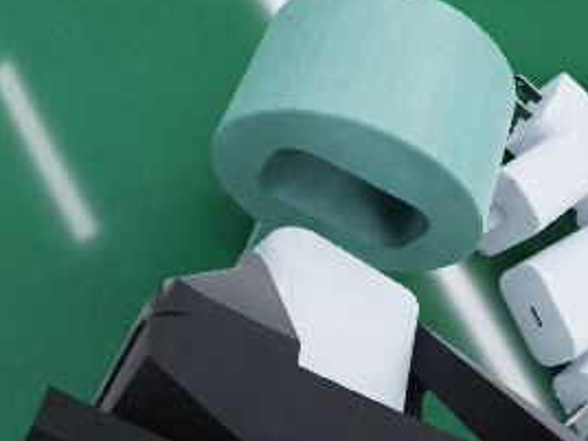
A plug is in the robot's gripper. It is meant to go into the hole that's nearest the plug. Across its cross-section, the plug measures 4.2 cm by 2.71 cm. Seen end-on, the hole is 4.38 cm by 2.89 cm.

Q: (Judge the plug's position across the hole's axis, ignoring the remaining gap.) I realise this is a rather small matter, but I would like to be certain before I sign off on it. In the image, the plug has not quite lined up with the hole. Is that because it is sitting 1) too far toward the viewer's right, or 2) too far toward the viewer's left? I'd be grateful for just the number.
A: 1
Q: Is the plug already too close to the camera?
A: No
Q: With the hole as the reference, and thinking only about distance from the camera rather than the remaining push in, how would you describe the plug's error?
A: Further from the camera than the target
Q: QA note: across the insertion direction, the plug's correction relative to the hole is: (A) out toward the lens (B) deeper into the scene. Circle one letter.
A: A
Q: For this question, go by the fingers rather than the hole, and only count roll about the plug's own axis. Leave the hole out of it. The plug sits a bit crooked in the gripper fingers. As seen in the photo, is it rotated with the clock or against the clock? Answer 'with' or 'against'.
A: with
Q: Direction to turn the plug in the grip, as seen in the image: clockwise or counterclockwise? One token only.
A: counterclockwise
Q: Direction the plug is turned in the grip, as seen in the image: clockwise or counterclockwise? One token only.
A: clockwise
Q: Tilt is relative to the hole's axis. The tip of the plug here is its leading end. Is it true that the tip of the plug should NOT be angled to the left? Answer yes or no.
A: yes
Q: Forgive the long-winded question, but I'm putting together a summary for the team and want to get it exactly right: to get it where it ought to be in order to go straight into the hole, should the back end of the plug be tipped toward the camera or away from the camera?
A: Away
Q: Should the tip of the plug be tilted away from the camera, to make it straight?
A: No
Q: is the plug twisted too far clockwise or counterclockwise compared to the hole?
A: clockwise
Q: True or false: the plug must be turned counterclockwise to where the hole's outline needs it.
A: True
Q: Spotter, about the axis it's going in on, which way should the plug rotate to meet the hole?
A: Counterclockwise
